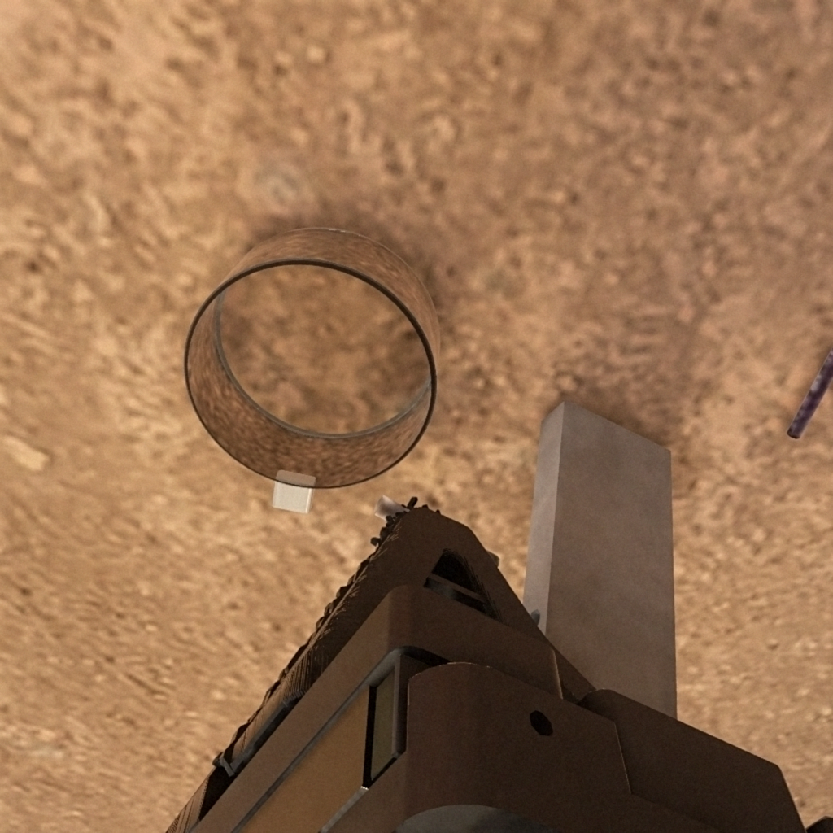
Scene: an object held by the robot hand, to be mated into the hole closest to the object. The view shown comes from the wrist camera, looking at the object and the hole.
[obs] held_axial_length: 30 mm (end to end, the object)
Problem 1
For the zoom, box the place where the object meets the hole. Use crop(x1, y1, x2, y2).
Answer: crop(440, 520, 590, 670)
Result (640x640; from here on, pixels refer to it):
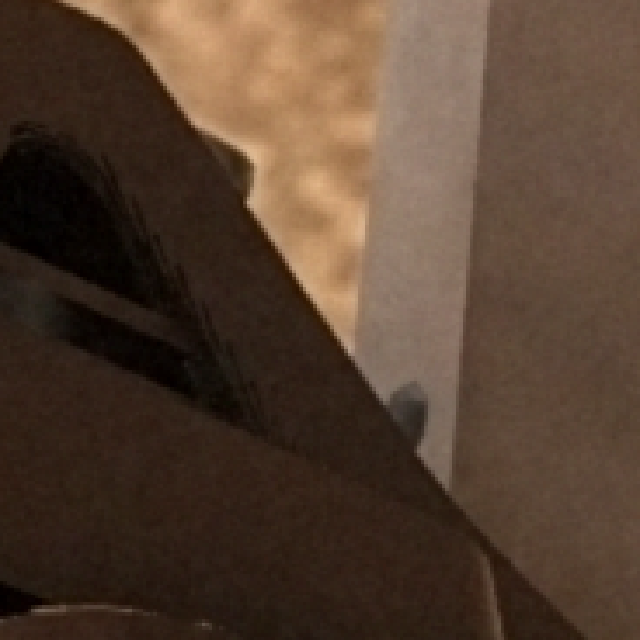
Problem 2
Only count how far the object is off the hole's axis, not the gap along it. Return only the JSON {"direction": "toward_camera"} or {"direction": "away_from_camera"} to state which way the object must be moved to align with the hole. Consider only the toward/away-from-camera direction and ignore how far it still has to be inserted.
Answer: {"direction": "away_from_camera"}
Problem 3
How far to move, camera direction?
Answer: 2.3 mm away from the camera.
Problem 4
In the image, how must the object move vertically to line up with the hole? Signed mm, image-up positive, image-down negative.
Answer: -8.0 mm
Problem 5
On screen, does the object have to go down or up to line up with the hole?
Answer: Down
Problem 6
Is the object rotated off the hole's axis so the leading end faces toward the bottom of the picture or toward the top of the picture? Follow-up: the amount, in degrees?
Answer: Down, 5°
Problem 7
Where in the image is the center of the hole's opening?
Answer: (400,429)
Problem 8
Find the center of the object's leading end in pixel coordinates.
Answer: (234,195)
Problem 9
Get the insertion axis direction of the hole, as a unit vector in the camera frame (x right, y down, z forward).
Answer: [0.88, 0.40, 0.26]
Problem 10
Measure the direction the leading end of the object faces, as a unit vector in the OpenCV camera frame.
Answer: [0.85, 0.48, 0.23]
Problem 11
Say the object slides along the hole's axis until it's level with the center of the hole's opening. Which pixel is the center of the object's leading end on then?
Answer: (472,292)
